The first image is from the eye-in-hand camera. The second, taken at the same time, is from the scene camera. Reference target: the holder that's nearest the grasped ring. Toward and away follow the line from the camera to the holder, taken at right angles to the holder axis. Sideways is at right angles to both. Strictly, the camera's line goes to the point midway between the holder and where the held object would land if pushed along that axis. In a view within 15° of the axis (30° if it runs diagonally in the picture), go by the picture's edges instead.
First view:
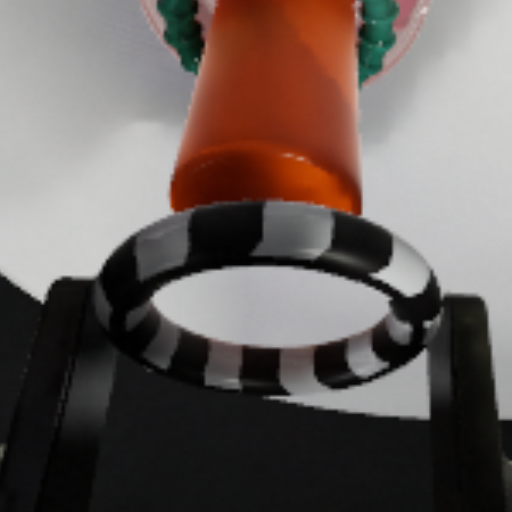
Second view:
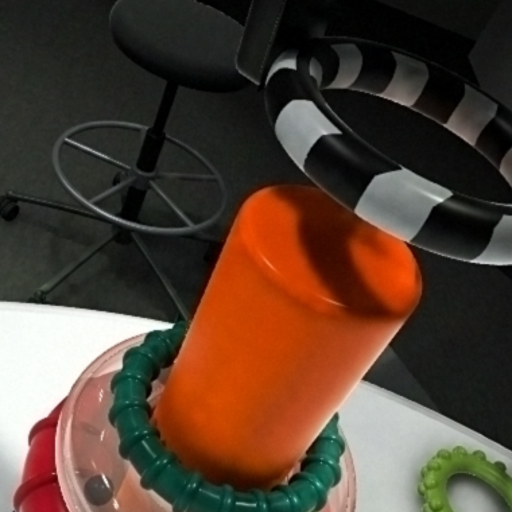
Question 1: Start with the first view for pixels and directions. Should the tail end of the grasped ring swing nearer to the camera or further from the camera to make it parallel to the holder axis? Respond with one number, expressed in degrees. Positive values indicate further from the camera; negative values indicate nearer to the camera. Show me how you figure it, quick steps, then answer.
If it were straight, the grasped ring would be seen about 60° from end-on
It's seen about 60° from end-on
Its tail end leans 60 - 60 = 0°
=> 0
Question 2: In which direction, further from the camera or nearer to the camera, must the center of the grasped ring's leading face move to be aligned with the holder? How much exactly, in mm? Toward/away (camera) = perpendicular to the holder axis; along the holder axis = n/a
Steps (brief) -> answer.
The first view: leading end at [276, 288], holder at [266, 216]
The second view: leading end at [407, 164], holder at [337, 239]
Let g be the gap along the axis, d the offset away from the first view's camera, and s the offset to the right in the first view
s ≈ 3.3 mm
In the first view it looks 13.1 mm out along the axis: 0.81 g + 0.59 d - 0.01 s = 13.1
In the second view it looks 18.5 mm out along the axis: 0.86 g - 0.5 d - 0.13 s = 18.5
Solving: g = 19.4 mm, d = -4.4 mm
=> 4.4 mm further
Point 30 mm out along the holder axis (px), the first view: [252, 351]
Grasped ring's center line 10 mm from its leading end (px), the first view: [272, 339]
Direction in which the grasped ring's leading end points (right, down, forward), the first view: [-0.02, -0.76, 0.64]
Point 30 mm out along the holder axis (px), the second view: [411, 110]
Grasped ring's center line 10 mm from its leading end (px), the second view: [435, 118]
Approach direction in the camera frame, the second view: [-0.33, 0.70, 0.64]
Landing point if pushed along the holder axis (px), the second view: [360, 242]
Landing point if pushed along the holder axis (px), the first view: [283, 204]
